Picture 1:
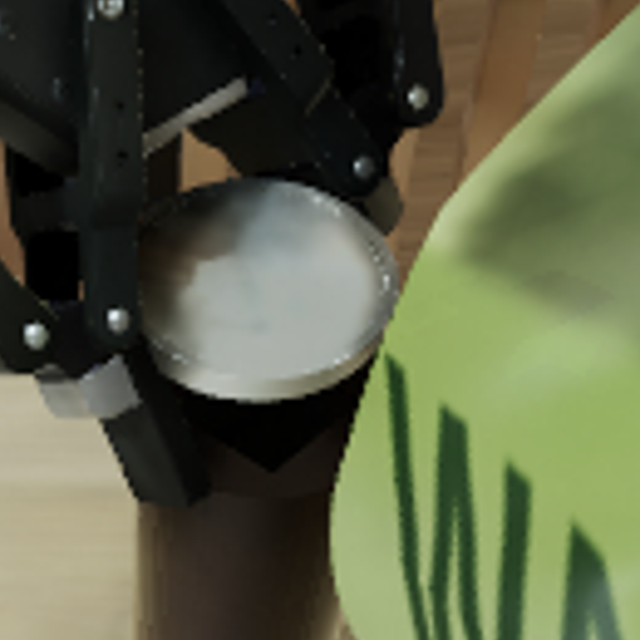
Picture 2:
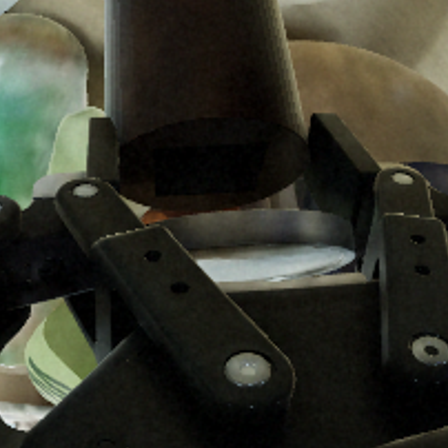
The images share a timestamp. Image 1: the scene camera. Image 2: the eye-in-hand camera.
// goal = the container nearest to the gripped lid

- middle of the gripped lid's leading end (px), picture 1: [248, 297]
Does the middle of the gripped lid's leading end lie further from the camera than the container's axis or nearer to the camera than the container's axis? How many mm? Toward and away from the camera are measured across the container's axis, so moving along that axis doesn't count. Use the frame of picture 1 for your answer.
8.2 mm further
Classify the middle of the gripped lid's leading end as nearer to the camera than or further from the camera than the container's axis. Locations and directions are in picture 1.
further
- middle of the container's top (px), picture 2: [208, 171]
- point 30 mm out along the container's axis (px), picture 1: [279, 299]
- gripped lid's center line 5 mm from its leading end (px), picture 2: [233, 262]
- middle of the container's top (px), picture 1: [264, 405]
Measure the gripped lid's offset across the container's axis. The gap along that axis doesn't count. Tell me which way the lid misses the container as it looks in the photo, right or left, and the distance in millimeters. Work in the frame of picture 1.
Left, 6.1 millimeters
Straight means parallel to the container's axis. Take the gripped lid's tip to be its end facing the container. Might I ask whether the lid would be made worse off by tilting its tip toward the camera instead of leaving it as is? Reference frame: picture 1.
No
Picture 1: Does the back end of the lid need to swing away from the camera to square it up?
Yes
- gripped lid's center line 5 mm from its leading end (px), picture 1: [253, 280]
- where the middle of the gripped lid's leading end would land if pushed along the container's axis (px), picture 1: [239, 378]
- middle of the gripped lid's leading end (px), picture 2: [232, 241]
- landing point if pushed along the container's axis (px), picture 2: [223, 153]
